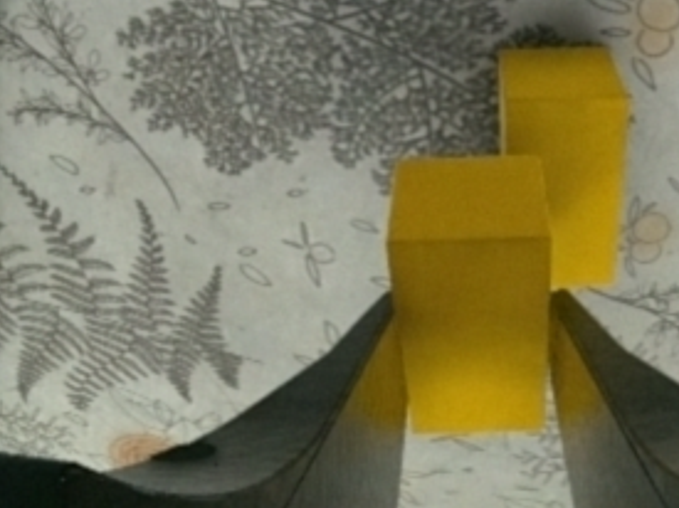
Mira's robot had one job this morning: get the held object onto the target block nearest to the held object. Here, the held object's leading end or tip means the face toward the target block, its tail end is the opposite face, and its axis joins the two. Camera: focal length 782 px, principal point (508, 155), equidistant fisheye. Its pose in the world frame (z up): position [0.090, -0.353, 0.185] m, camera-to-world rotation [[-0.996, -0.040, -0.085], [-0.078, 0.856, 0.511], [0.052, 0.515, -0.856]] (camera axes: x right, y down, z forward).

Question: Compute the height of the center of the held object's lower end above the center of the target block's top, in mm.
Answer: 13
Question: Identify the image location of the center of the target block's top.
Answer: (564, 201)
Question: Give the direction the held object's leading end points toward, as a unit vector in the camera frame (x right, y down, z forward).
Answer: [-0.05, -0.53, 0.84]
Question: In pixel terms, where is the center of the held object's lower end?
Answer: (472, 261)
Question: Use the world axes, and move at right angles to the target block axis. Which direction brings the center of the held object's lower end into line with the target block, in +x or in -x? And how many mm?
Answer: 19 mm -x
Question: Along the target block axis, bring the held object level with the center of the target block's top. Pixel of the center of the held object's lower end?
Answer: (471, 222)
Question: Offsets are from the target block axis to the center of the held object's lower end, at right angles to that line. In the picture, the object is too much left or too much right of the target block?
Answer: Too much left
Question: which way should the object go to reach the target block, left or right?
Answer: right
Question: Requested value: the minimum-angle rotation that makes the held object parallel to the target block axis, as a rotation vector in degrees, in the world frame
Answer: [1, 0, 0]
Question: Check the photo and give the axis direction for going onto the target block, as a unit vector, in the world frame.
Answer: [0.00, 0.00, -1.00]
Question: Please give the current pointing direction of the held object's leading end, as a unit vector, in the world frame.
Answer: [0.00, -0.02, -1.00]
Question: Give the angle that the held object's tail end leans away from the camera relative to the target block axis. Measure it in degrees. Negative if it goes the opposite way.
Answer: 1
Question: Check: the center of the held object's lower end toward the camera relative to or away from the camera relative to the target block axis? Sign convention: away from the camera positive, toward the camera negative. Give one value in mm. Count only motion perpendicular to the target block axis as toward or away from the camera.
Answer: 3
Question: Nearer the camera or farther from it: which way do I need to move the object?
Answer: Nearer the camera.
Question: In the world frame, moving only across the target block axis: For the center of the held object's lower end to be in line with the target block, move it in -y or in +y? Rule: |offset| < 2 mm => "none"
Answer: -y
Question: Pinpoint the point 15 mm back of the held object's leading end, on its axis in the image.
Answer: (473, 312)
